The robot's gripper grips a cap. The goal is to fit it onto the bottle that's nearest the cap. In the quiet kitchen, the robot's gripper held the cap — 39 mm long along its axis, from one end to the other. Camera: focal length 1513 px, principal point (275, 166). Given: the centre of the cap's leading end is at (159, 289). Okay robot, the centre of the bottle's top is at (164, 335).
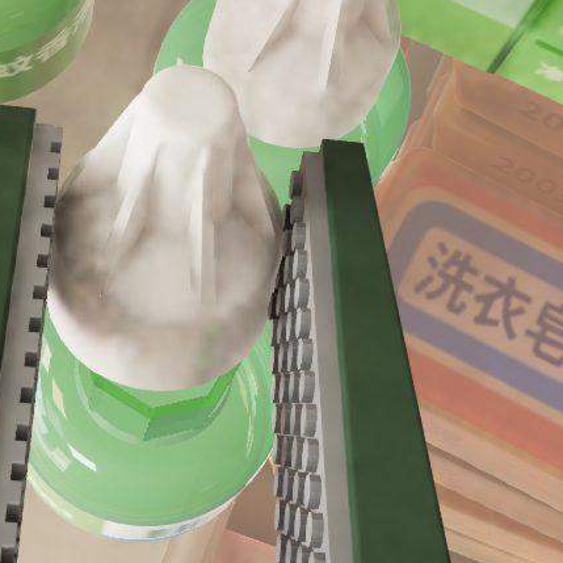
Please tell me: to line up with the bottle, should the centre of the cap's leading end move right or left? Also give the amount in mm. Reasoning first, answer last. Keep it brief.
Bottom at (159, 289), bottle at (164, 335)
Gap along the axis ≈ 10.3 mm
Pushed straight on, it lands at (153, 310)
Its miss has a component of 12.3 px left
Scale that way ≈ 7.9 px/mm
Offset = 12.3 / 7.9 = 1.6 mm
Answer: 1.6 mm right
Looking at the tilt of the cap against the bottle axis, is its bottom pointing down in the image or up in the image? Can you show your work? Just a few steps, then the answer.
Bottom at (159, 289)
30 mm back along its center line: (181, 151)
If it were straight, that would be at (180, 212)
The difference has a component of 64.2 px up in the image
At about 9.14 px/mm, that's 64.2 / 9.14 = 7.0 mm
Its rear end leans asin(7.0 / 30) = 13° that way, so its bottom points down in the image
Answer: down
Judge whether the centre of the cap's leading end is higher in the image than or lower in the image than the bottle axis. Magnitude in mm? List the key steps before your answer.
Bottom at (159, 289), bottle at (164, 335)
Gap along the axis ≈ 10.3 mm
Pushed straight on, it lands at (153, 310)
Its miss has a component of 23.9 px up in the image
Scale that way ≈ 7.7 px/mm
Offset = 23.9 / 7.7 = 3.1 mm
Answer: 3.1 mm higher
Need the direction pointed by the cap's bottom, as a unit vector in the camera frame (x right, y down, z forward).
[-0.14, 0.55, 0.82]
